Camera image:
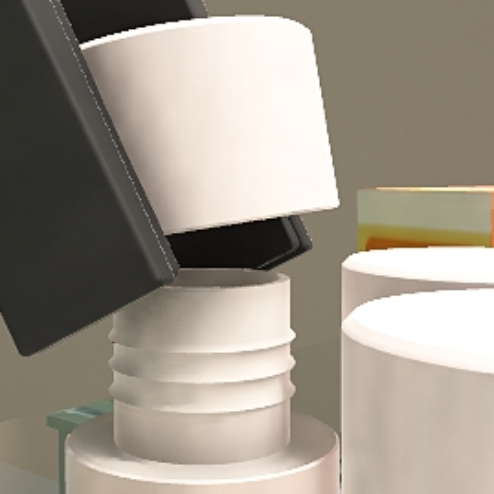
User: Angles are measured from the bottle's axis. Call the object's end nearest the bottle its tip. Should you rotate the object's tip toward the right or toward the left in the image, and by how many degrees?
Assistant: Toward the left, 9°
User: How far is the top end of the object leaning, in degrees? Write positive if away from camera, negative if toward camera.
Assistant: +4°
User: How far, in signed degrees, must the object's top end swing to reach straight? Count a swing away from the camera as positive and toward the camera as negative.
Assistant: -4°
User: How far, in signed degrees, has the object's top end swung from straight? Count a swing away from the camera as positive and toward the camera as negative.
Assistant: +4°
